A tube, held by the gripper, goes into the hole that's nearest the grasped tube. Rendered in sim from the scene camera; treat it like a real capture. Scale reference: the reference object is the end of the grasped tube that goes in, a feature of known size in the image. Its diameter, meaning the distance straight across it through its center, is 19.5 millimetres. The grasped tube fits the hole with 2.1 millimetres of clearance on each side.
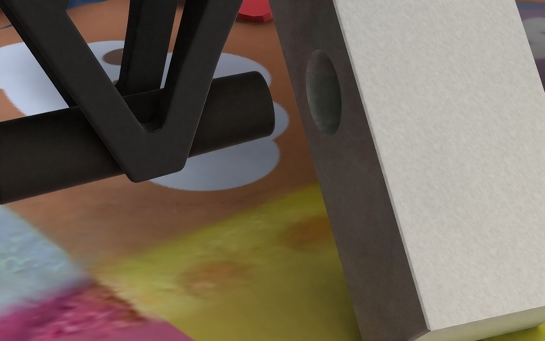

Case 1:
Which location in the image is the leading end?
(264, 103)

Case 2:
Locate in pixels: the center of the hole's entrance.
(323, 93)

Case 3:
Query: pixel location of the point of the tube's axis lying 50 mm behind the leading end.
(83, 144)

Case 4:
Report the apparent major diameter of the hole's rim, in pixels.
87 px

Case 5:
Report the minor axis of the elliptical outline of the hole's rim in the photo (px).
34 px

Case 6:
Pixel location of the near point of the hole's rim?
(340, 90)

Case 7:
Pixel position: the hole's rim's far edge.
(306, 95)

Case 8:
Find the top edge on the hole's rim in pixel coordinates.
(316, 49)

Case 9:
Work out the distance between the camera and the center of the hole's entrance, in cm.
38.7 cm

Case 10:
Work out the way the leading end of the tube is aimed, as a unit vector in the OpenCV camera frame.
[0.93, -0.23, 0.28]

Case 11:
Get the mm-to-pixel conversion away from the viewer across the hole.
1.4

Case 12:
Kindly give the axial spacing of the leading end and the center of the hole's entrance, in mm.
17.2 mm

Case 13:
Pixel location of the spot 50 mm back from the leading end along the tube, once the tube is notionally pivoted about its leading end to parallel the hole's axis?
(82, 130)

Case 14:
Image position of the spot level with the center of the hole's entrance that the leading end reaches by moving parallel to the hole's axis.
(322, 94)

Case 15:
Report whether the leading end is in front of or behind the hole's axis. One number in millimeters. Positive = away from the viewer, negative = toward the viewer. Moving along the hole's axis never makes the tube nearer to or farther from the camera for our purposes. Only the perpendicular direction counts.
0.3

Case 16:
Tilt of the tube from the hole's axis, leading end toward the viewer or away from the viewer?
toward

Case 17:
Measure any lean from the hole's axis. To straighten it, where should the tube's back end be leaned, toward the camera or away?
It should be leaned toward the camera.
